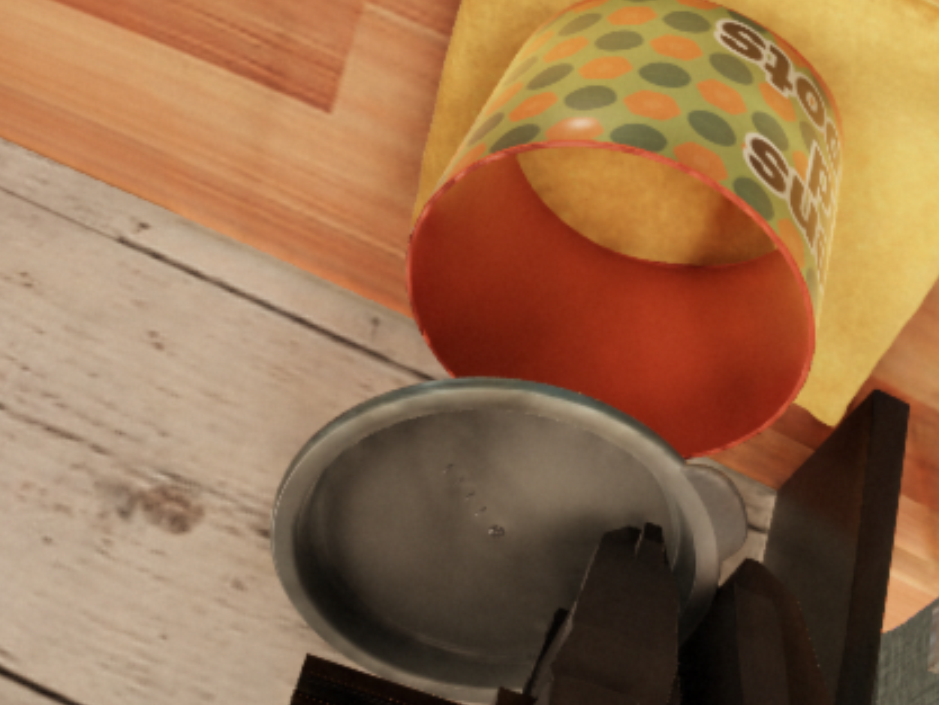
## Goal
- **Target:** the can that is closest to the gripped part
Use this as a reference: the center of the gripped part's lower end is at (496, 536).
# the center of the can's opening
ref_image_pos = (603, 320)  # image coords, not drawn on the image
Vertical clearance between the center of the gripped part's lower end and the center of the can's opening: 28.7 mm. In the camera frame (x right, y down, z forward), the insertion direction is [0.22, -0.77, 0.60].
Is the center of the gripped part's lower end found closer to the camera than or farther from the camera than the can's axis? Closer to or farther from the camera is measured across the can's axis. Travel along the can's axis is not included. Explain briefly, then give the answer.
Leading end at (496, 536), can at (603, 320)
Gap along the axis ≈ 28.7 mm
Pushed straight in, it lands at (546, 400)
Its miss has a component of 95.0 px farther from the camera
Scale that way ≈ 4.4 px/mm
Offset = 95.0 / 4.4 = 21.6 mm
=> farther
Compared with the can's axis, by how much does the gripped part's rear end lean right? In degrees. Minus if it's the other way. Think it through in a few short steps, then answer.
Leading end at (496, 536)
10 mm back along its center line: (491, 585)
If it were straight, that would be at (476, 590)
The difference has a component of 12.7 px right
At about 6.97 px/mm, that's 12.7 / 6.97 = 1.8 mm
Its rear end leans asin(1.8 / 10) = 10° that way, so its leading end points left
=> 10
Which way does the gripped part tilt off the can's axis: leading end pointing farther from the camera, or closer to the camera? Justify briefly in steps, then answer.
If it were straight, the gripped part would be seen about 56° from end-on
It's seen about 45° from end-on
Its rear end leans 56 - 45 = 11° closer to the camera, so its leading end points farther from the camera
=> farther
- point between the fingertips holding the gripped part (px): (667, 596)
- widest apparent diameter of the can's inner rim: 408 px
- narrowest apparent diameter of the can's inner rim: 295 px
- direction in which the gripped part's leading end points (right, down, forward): [-0.02, -0.70, 0.72]
